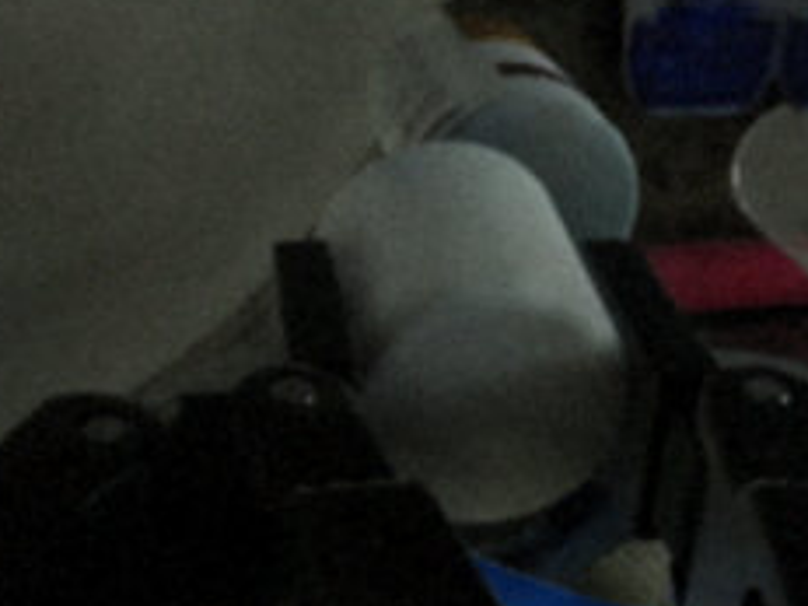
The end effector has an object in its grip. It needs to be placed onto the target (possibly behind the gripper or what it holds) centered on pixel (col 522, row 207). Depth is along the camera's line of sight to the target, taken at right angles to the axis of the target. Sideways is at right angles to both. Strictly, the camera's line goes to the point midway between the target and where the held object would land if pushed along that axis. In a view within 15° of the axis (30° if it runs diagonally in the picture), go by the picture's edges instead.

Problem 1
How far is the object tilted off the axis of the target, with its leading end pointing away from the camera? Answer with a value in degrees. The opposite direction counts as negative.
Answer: -6
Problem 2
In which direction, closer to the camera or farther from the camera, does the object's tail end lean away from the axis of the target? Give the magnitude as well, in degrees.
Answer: 6 deg farther
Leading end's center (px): [434, 254]
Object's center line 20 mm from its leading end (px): [456, 325]
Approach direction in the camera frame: [0.05, -0.38, 0.92]
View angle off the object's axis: 28 deg
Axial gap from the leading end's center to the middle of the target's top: 15.7 mm
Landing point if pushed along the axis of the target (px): [421, 217]
